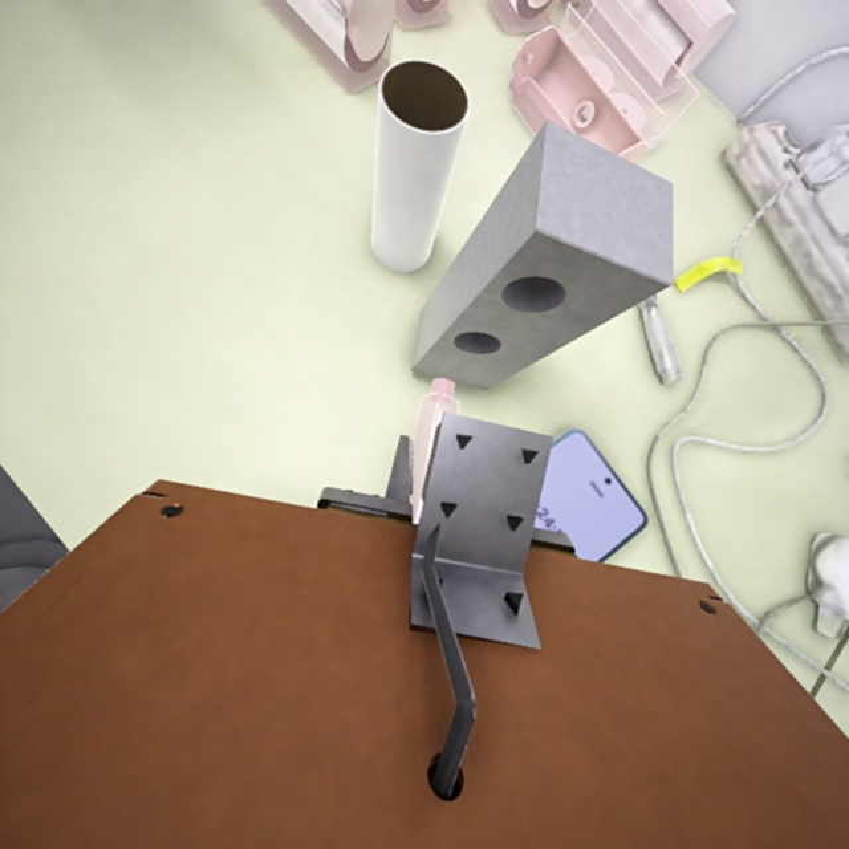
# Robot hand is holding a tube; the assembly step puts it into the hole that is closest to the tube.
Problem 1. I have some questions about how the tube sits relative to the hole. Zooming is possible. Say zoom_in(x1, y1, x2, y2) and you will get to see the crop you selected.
zoom_in(370, 310, 520, 460)
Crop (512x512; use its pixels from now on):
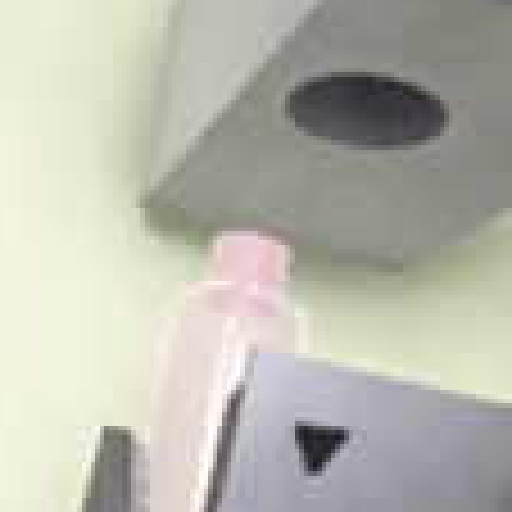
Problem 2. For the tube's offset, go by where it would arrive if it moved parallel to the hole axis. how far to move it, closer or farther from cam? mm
closer, 4 mm
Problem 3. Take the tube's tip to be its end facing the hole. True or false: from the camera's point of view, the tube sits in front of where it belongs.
False
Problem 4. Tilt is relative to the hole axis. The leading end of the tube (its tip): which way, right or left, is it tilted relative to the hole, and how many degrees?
Right, 2.0°
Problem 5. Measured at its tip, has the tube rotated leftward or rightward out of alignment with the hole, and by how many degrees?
Rightward, 2.0°
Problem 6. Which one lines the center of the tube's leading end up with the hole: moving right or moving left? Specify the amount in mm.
14 mm right
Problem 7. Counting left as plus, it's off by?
14 mm
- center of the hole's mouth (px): (366, 113)
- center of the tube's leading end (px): (252, 245)
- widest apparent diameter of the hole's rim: 164 px
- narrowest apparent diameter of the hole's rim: 75 px
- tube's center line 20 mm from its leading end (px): (227, 377)
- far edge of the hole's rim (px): (358, 148)
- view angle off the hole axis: 63.5°
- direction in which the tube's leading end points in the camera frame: [0.19, -0.96, 0.21]
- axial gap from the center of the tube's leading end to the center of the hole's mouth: 21 mm
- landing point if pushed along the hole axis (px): (271, 115)
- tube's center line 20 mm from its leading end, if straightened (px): (232, 377)
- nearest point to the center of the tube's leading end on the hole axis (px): (348, 247)
